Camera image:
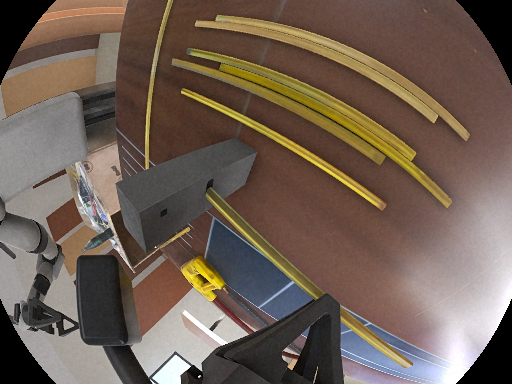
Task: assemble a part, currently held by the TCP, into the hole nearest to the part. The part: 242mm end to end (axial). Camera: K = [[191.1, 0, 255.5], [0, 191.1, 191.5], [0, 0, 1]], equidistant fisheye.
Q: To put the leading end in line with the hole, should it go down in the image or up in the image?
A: up

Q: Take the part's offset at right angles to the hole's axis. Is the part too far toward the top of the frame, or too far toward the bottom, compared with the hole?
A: Too far toward the bottom

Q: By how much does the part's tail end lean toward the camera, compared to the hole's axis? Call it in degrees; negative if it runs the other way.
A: 1

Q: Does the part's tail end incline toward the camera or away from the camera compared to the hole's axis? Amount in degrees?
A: 1 degree toward

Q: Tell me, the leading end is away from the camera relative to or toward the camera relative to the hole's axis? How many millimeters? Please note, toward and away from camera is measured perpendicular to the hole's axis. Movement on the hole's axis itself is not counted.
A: 2.0 mm away
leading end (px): [208, 192]
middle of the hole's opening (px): [209, 186]
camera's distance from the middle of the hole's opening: 14.6 cm
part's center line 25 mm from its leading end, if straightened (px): [233, 211]
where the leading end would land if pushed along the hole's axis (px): [207, 191]
